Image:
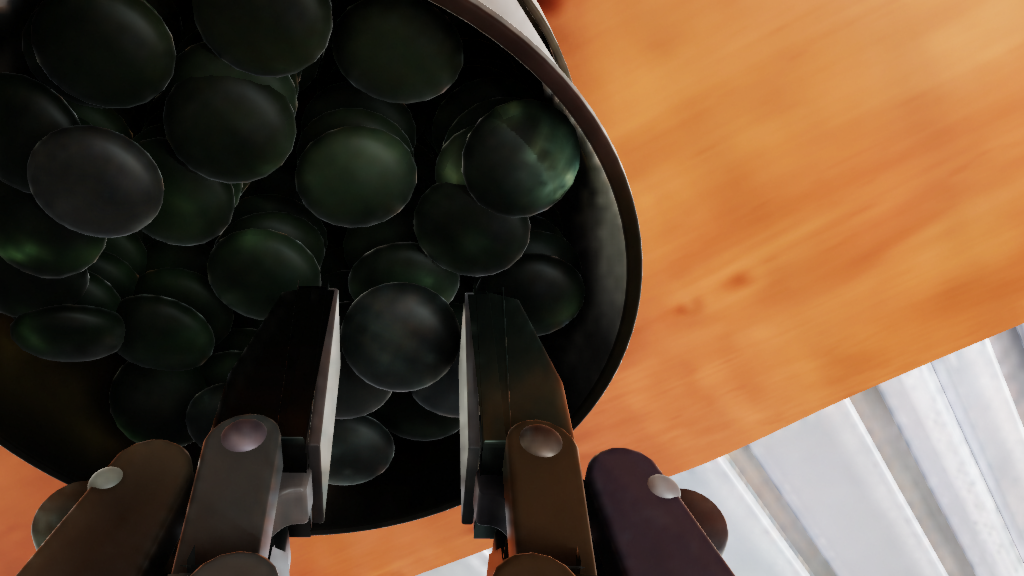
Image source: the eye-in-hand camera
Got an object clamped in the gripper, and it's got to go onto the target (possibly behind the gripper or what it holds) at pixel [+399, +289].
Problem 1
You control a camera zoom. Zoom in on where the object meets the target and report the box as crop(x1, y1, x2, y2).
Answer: crop(300, 240, 490, 430)
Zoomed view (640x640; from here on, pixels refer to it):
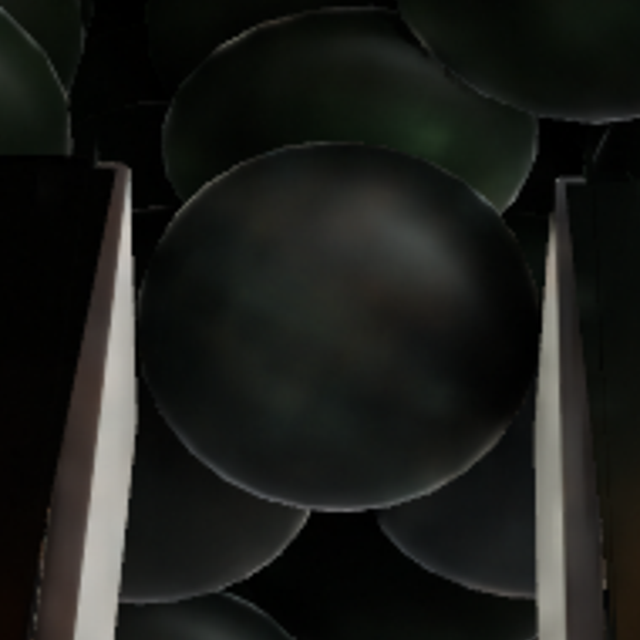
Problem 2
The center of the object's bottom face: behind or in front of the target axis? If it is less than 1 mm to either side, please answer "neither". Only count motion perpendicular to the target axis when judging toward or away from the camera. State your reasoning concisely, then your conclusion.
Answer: Leading end at (340, 313), target at (334, 165)
Gap along the axis ≈ 9.8 mm
Pushed straight on, it lands at (344, 193)
Its miss has a component of 27.5 px away from the viewer
Scale that way ≈ 13.89 px/mm
Offset = 27.5 / 13.89 = 2.0 mm
So: Behind
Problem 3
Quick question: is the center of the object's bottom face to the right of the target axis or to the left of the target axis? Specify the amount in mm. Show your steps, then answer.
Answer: Leading end at (340, 313), target at (334, 165)
Gap along the axis ≈ 9.8 mm
Pushed straight on, it lands at (344, 193)
Its miss has a component of 10.5 px to the right
Scale that way ≈ 18.32 px/mm
Offset = 10.5 / 18.32 = 0.6 mm
So: 0.6 mm right
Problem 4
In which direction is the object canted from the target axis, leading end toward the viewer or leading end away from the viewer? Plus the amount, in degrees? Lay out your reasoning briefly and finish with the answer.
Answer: Leading end at (340, 313)
10 mm back along its center line: (335, 401)
If it were straight, that would be at (336, 447)
The difference has a component of 40.3 px toward the viewer
At about 14.2 px/mm, that's 40.3 / 14.2 = 2.8 mm
Its rear end leans asin(2.8 / 10) = 16° that way, so its leading end points away from the viewer
So: 16° away
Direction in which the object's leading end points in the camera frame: [-0.07, -0.40, 0.91]
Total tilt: 17°
